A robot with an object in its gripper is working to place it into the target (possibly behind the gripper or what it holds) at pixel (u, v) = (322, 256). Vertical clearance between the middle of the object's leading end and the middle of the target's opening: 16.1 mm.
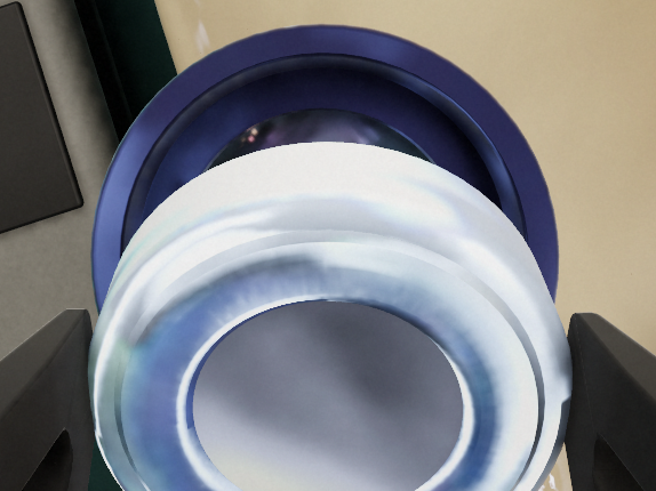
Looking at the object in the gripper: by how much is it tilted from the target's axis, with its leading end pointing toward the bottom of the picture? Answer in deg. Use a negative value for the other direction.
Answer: -27.1
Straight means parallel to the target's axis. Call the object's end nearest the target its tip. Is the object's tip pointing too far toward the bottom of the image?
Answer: No
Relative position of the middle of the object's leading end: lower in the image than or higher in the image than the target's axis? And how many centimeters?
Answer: 1.08 cm lower
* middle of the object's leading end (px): [325, 343]
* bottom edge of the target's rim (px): [322, 461]
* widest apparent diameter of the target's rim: 407 px
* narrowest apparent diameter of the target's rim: 400 px
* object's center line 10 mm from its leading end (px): [326, 391]
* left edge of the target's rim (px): [120, 255]
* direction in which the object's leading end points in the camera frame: [0.04, -0.42, 0.90]
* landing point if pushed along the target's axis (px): [324, 327]
